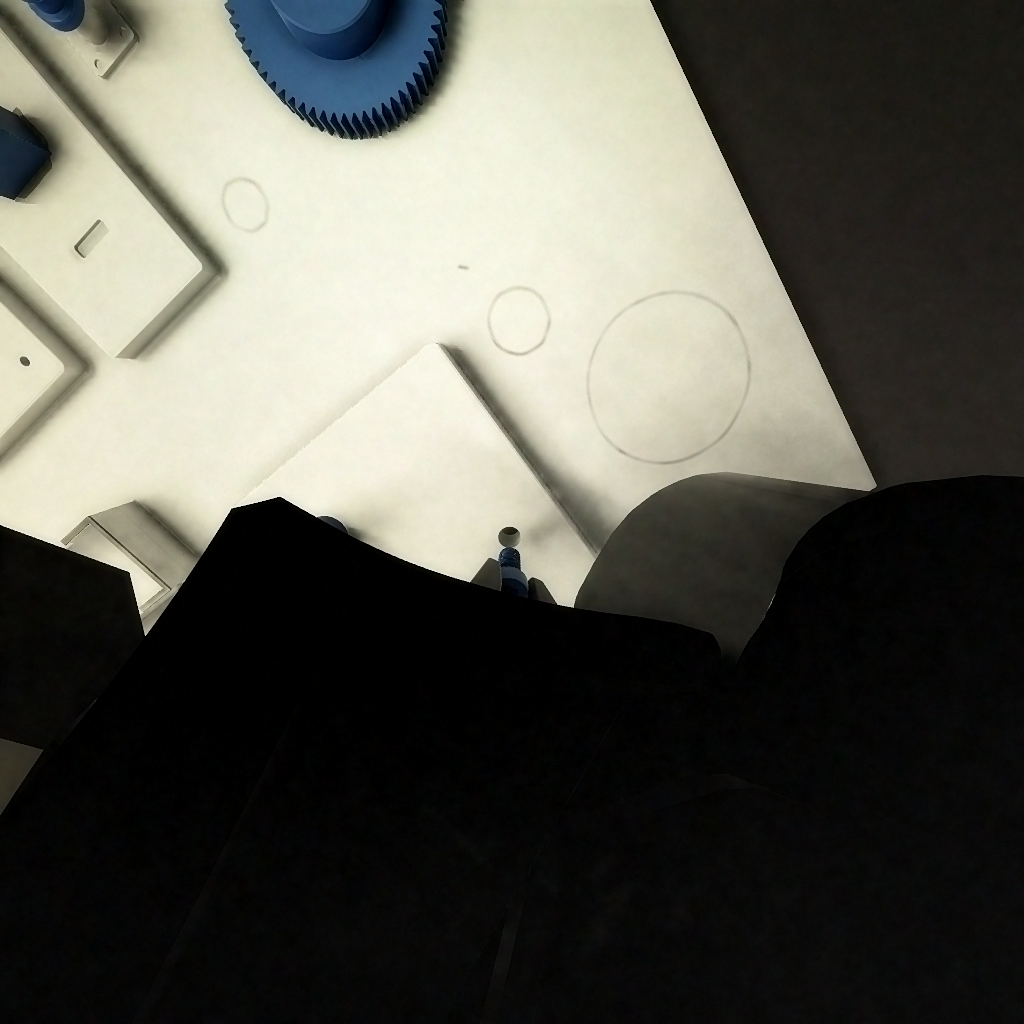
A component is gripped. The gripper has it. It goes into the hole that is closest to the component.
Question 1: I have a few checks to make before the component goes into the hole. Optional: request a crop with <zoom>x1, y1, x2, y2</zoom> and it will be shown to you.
<zoom>460, 510, 560, 610</zoom>
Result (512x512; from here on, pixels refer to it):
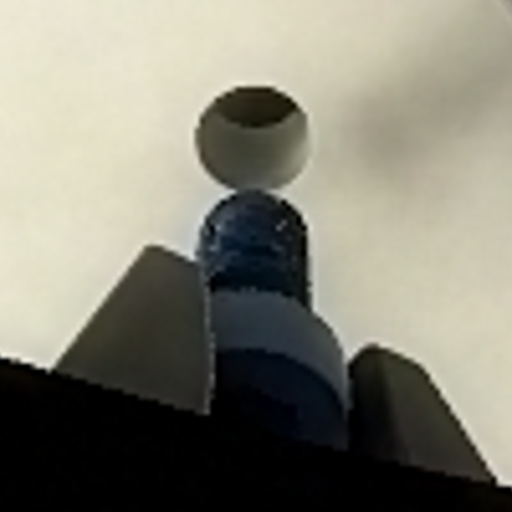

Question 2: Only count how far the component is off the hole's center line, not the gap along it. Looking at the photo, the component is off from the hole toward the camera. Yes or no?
No

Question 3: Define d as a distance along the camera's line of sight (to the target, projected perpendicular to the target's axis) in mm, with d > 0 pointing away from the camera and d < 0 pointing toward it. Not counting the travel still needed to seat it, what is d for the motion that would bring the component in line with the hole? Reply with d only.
-3.4

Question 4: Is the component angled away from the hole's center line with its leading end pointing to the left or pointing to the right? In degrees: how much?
0°

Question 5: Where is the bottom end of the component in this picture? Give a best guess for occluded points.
(253, 237)

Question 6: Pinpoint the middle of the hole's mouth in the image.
(254, 140)

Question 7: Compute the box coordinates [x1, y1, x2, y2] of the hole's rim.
[197, 87, 311, 193]

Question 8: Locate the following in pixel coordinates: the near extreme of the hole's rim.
(255, 86)

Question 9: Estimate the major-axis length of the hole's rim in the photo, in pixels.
115 px

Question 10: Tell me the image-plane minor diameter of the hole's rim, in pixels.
106 px

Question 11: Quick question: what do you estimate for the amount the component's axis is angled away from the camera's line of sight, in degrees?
26°

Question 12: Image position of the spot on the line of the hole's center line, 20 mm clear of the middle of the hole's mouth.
(253, 249)

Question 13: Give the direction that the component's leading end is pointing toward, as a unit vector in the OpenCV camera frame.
[0.01, -0.34, 0.94]

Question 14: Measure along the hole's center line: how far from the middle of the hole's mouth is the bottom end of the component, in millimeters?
10.7 mm

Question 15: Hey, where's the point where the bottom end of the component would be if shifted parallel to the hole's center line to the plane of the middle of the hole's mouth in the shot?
(254, 180)

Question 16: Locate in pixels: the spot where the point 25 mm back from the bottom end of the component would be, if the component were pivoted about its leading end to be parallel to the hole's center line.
(252, 404)
